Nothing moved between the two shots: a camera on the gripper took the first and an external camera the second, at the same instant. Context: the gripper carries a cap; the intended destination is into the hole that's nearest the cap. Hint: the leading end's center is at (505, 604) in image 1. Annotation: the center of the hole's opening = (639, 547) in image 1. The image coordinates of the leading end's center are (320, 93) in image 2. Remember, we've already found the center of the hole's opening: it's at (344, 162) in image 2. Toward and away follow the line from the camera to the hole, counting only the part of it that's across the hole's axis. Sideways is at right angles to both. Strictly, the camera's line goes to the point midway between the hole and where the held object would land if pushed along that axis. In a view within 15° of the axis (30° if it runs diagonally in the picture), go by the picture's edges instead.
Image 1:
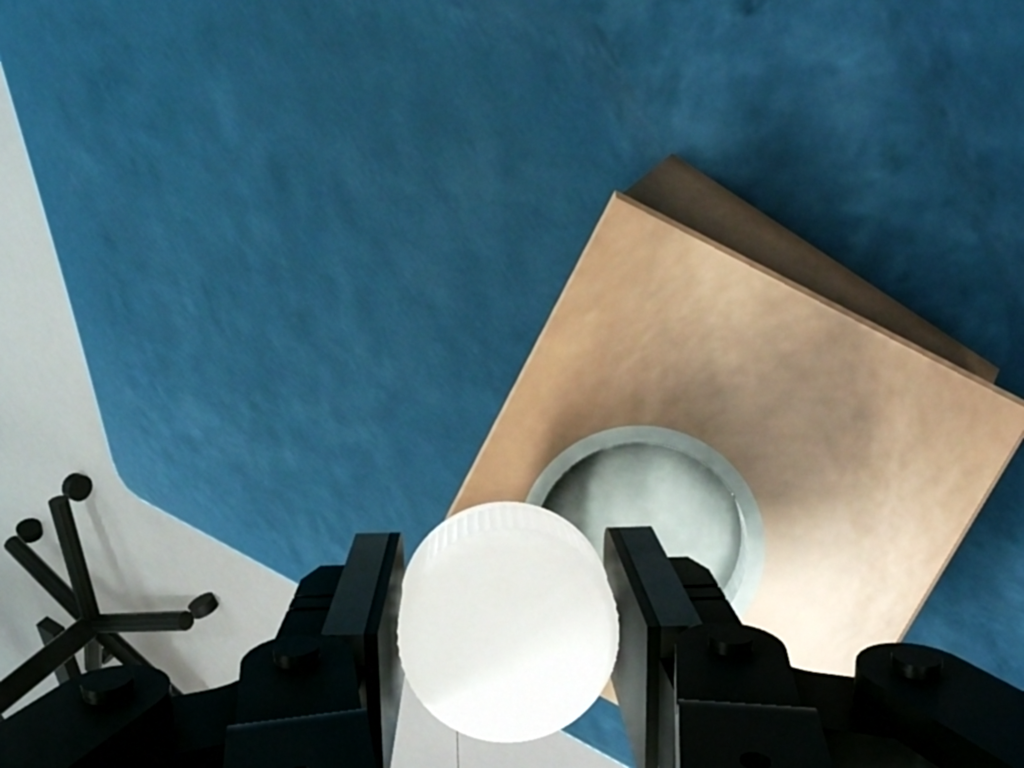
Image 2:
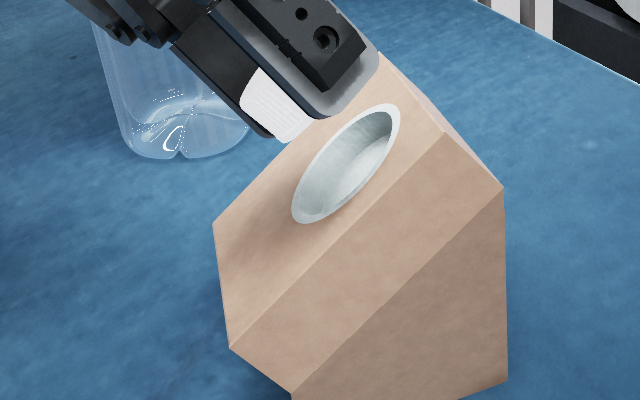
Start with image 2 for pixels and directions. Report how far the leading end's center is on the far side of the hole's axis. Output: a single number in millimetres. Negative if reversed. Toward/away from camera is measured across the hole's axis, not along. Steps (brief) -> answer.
Image 2: leading end at (320, 93), hole at (344, 162)
Image 1: leading end at (505, 604), hole at (639, 547)
Let g be the gap along the axis, d the offset away from image 2's camera, and s the offset downward in image 2
s ≈ -9.6 mm
In image 2 it looks 16.1 mm out along the axis: 0.93 g + 0.37 d + 0.01 s = 16.1
In image 1 it looks -21.2 mm across the axis (right is positive): 0.89 d + 0.45 s = -21.2
Solving: g = 25.0 mm, d = -19.0 mm
Answer: -19.0
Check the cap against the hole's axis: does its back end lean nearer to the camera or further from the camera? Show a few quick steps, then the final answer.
If it were straight, the cap would be seen about 72° from end-on
It's seen about 79° from end-on
Its back end leans 79 - 72 = 7° further from the camera, so its leading end points nearer to the camera
Answer: Further
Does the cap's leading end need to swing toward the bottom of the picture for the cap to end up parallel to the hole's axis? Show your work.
Leading end at (320, 93)
10 mm back along its center line: (290, 69)
If it were straight, that would be at (292, 68)
The difference has a component of 2.2 px toward the bottom of the picture
At about 3.97 px/mm, that's 2.2 / 3.97 = 0.6 mm
Its back end leans asin(0.6 / 10) = 3° that way, so its leading end points toward the top of the picture
Answer: Yes
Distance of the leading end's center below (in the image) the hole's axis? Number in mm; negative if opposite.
-9.6
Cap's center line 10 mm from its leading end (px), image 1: (508, 626)
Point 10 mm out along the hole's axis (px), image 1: (641, 563)
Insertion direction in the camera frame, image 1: [0.09, -0.11, 0.99]
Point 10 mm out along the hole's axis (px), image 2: (319, 140)
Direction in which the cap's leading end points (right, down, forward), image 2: [0.77, 0.59, 0.25]
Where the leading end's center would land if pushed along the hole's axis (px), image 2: (387, 153)
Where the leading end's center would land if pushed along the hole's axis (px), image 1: (519, 559)
